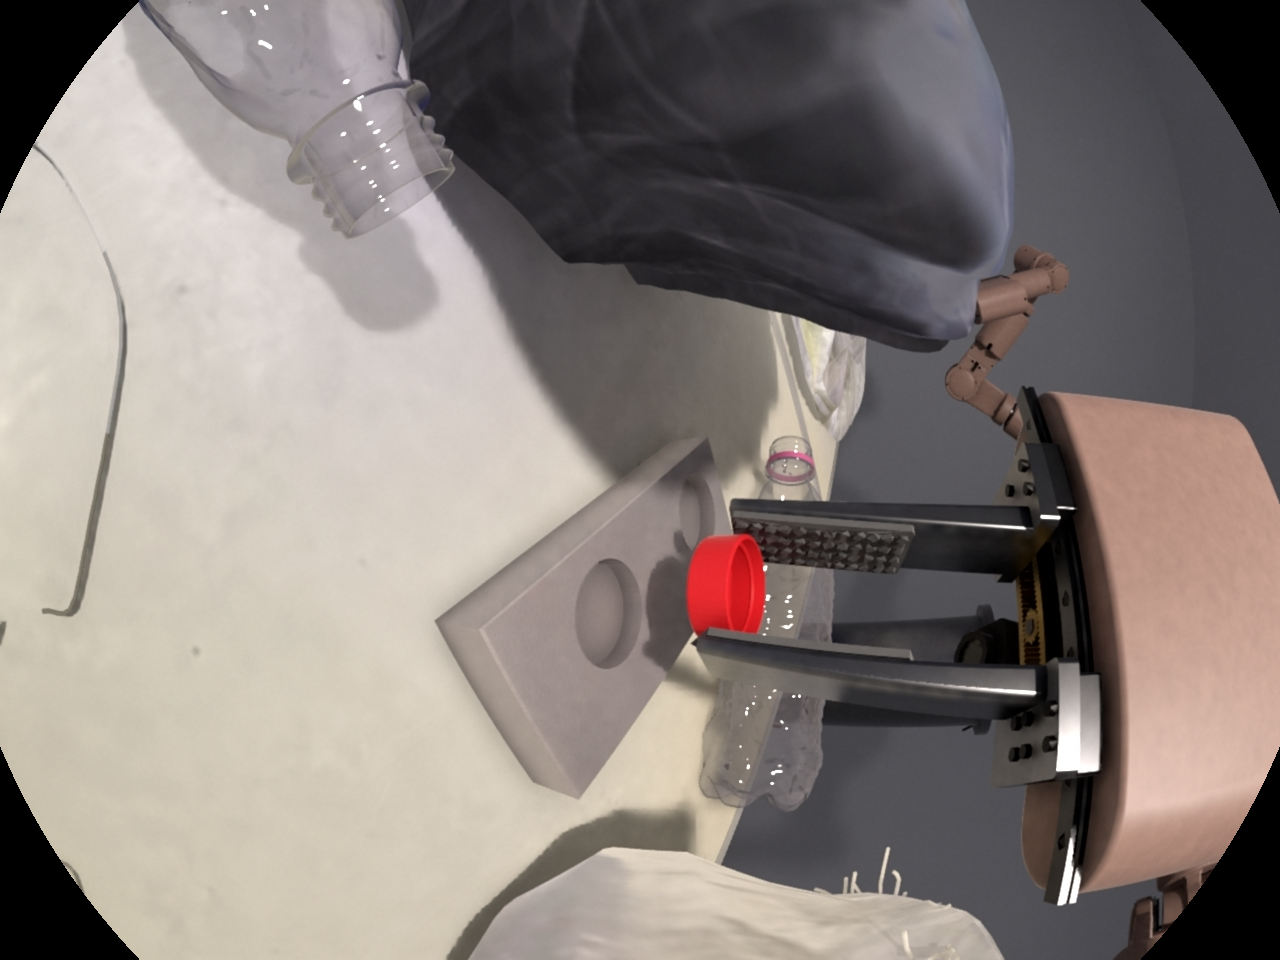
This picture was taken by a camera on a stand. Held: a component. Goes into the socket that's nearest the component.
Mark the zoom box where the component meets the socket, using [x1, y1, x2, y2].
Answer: [500, 470, 750, 720]
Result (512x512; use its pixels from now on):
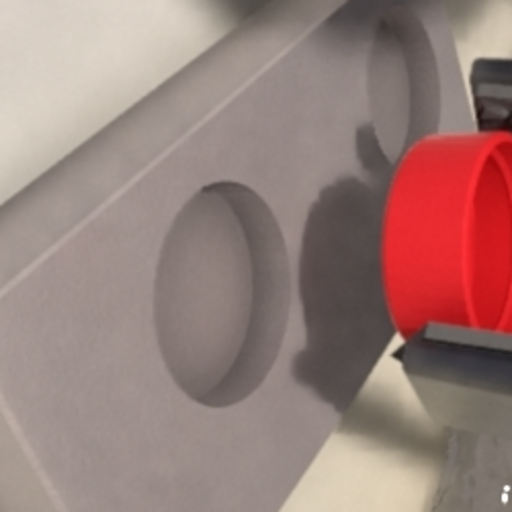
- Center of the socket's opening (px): (228, 294)
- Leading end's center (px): (429, 245)
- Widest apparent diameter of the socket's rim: 226 px
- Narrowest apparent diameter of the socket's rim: 137 px
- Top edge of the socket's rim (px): (233, 181)
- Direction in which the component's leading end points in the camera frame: [-0.84, 0.09, 0.54]
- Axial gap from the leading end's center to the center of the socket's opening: 0.023 m
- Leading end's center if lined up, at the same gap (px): (380, 302)
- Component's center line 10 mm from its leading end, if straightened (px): (498, 245)
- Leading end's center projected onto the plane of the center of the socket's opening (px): (285, 244)

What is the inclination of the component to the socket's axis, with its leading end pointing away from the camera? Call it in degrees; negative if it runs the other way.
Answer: 0.0

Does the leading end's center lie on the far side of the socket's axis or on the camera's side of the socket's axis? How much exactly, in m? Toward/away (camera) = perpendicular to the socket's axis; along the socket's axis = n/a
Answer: 0.014 m to the far side

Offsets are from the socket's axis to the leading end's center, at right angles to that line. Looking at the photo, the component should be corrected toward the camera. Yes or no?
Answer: Yes

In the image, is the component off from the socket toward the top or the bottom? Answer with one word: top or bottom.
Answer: top

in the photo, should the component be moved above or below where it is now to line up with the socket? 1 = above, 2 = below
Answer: 2

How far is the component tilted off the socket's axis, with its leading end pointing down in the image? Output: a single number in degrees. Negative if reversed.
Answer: -0.9

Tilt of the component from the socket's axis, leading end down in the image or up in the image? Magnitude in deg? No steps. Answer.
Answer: 0.9 deg up
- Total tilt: 0.9 deg
